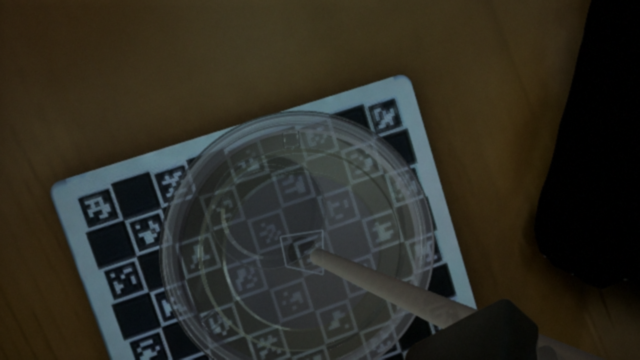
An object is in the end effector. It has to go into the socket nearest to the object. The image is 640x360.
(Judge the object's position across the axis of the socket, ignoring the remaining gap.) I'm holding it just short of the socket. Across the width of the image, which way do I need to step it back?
To the left.
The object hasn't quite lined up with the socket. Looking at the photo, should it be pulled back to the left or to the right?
It should be pulled back to the left.
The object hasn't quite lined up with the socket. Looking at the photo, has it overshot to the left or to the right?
It has overshot to the right.
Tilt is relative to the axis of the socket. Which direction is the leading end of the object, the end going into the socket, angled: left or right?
left
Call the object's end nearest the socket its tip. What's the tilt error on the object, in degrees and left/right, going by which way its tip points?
4.0° left
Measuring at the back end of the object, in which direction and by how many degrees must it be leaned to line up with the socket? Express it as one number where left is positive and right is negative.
+4.0°
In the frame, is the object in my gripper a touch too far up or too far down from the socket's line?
down
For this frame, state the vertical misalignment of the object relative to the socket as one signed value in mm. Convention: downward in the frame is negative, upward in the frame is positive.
-1.3 mm
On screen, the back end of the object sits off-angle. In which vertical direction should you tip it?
Down
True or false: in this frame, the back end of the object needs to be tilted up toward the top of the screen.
False
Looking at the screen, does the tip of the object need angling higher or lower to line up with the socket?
Higher
